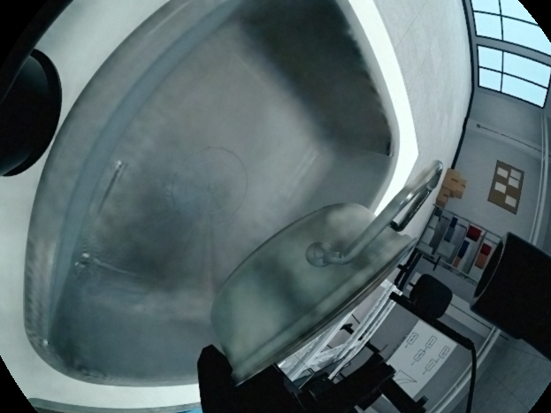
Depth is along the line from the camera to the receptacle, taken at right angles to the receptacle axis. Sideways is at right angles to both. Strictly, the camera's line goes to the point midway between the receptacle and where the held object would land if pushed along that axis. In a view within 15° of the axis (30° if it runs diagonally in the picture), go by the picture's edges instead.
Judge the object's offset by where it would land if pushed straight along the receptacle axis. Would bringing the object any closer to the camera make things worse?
No
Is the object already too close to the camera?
No
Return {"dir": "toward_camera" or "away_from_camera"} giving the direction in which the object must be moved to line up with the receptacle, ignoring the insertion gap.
{"dir": "toward_camera"}
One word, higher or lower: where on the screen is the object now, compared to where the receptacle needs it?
lower
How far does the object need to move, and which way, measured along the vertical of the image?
2.6 mm toward the top
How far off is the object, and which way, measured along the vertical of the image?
2.6 mm toward the bottom
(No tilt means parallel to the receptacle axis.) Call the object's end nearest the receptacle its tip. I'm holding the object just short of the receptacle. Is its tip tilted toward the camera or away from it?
Toward the camera.
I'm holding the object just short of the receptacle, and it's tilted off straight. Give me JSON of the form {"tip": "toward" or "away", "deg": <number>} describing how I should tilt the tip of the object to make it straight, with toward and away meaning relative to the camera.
{"tip": "away", "deg": 13}
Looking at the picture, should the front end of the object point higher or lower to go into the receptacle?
lower
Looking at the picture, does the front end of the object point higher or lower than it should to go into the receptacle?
higher
